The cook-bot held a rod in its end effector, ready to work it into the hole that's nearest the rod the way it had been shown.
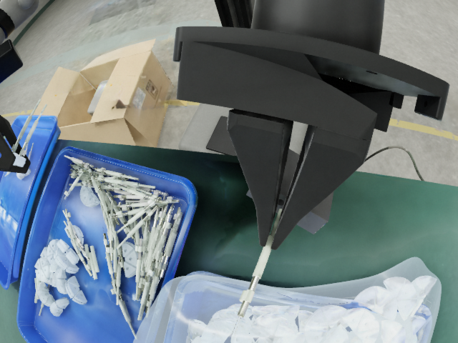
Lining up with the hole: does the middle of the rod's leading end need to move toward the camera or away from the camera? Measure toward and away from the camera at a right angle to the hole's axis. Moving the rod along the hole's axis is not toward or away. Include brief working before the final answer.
Leading end at x=280, y=209, hole at x=280, y=202
Gap along the axis ≈ 3.7 mm
Pushed straight in, it lands at x=282, y=205
Its miss has a component of 2.2 px away from the camera
Scale that way ≈ 1.1 px/mm
Offset = 2.2 / 1.1 = 2.0 mm
Final answer: Toward

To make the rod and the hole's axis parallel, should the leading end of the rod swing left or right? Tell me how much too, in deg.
Right, 4°

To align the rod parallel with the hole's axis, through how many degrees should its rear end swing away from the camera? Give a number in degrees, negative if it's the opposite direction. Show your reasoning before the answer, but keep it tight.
Leading end at x=280, y=209
50 mm back along its center line: x=254, y=281
If it were straight, that would be at x=250, y=276
The difference has a component of 3.3 px away from the camera
At about 0.81 px/mm, that's 3.3 / 0.81 = 4.1 mm
Its rear end leans asin(4.1 / 50) = 5° that way, so its leading end points toward the camera
Final answer: -5

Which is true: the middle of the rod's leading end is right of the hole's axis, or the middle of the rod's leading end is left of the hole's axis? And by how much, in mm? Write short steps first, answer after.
Leading end at x=280, y=209, hole at x=280, y=202
Gap along the axis ≈ 3.7 mm
Pushed straight in, it lands at x=282, y=205
Its miss has a component of 3.6 px right
Scale that way ≈ 1.56 px/mm
Offset = 3.6 / 1.56 = 2.3 mm
Final answer: Right, 2.3 mm

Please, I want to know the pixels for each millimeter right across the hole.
1.6

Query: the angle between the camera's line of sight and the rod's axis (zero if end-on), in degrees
52°

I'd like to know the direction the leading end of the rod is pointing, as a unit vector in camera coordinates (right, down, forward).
[0.39, -0.64, 0.66]
